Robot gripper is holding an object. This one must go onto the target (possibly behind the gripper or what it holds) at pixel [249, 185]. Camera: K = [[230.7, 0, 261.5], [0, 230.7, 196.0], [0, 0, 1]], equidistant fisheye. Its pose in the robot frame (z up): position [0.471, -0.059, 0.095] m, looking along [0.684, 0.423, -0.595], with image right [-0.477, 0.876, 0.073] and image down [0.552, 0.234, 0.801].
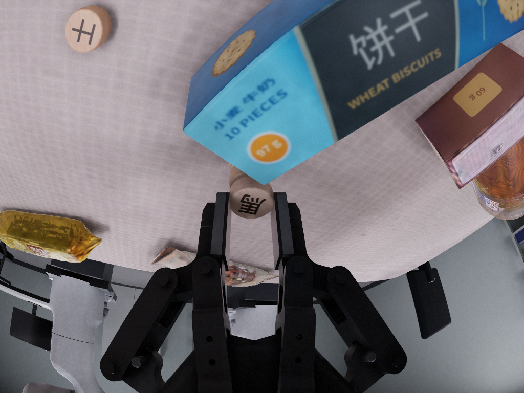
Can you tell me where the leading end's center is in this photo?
(251, 191)
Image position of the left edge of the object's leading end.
(229, 192)
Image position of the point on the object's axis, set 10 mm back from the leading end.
(251, 204)
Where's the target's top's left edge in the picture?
(229, 187)
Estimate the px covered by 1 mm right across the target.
1.7
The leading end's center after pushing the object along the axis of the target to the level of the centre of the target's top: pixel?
(250, 183)
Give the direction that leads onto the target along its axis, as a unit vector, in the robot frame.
[0.00, 0.00, -1.00]
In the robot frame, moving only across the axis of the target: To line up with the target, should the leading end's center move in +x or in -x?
+x
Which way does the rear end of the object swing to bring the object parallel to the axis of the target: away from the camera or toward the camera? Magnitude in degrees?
away, 9.3°
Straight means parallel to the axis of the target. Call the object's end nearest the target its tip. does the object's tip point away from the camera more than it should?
yes
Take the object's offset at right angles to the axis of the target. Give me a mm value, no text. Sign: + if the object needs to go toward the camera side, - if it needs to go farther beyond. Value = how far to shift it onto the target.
-2.6
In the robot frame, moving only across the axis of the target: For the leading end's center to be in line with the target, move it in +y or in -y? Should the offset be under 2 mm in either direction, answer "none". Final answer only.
none
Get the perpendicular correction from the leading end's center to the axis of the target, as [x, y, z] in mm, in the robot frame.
[2.6, 0.6, 0.0]
